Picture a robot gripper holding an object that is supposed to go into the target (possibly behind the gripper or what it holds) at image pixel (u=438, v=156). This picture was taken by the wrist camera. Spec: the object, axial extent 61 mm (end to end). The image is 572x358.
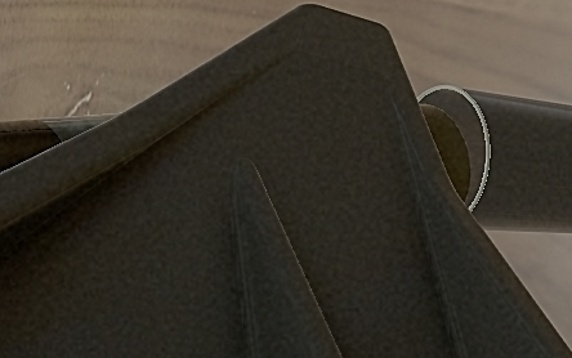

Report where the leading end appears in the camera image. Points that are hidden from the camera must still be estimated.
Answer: (427, 165)
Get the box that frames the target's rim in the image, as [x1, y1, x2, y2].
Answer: [395, 88, 484, 225]
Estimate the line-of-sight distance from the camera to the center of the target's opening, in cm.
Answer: 15.0 cm
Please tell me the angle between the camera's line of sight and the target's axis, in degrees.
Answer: 49 degrees
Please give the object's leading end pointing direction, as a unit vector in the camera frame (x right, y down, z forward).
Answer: [0.73, 0.00, 0.68]
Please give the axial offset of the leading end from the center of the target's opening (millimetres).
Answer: 4 mm
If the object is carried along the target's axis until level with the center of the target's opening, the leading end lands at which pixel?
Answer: (450, 167)
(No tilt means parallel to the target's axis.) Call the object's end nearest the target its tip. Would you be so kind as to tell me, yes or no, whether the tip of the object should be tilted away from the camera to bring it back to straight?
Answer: No
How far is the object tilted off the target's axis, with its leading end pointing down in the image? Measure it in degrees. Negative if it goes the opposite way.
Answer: -9
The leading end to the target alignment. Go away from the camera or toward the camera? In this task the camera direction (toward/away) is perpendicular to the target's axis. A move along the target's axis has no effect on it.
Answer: Away
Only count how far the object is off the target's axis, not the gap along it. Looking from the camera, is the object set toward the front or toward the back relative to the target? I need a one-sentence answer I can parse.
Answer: It is set toward the front.
